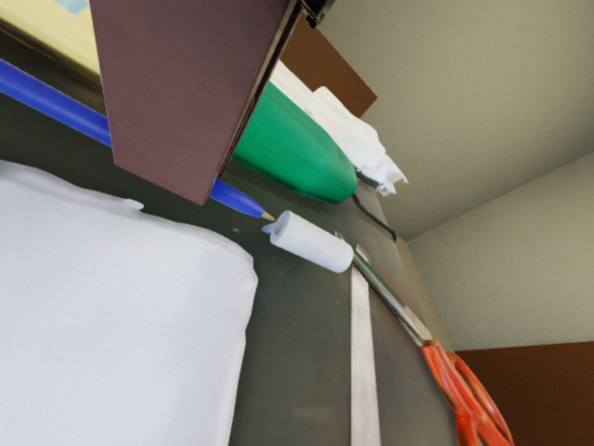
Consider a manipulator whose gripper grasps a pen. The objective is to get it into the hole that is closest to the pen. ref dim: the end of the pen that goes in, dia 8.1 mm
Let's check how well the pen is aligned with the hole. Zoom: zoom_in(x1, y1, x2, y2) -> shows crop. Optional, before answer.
zoom_in(230, 160, 330, 260)
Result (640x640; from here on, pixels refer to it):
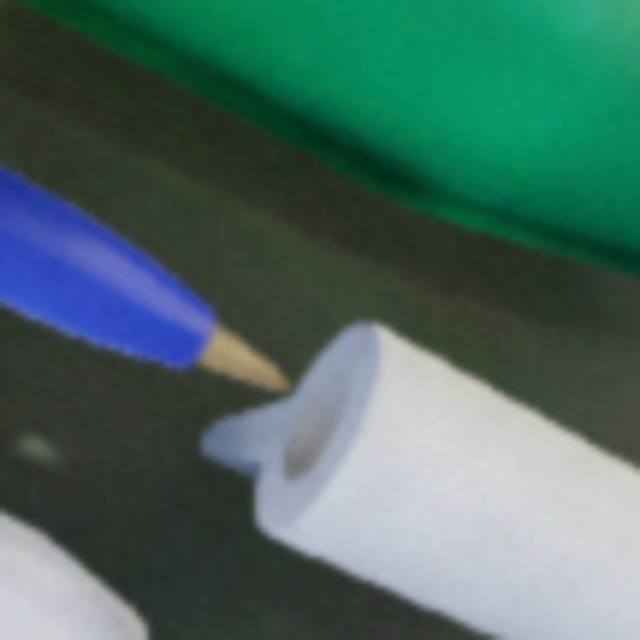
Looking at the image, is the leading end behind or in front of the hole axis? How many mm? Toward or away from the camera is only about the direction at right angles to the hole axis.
behind, 4.0 mm
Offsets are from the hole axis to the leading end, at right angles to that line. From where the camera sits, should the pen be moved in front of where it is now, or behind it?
in front
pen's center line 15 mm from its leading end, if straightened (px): [109, 295]
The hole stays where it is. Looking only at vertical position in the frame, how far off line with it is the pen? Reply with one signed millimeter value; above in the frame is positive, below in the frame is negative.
+1.6 mm
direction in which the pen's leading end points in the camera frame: [0.80, 0.44, 0.39]
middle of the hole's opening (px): [315, 425]
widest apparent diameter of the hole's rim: 123 px
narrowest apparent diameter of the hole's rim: 40 px
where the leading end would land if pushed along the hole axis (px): [310, 398]
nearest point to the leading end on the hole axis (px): [296, 415]
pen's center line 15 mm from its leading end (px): [110, 293]
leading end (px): [292, 389]
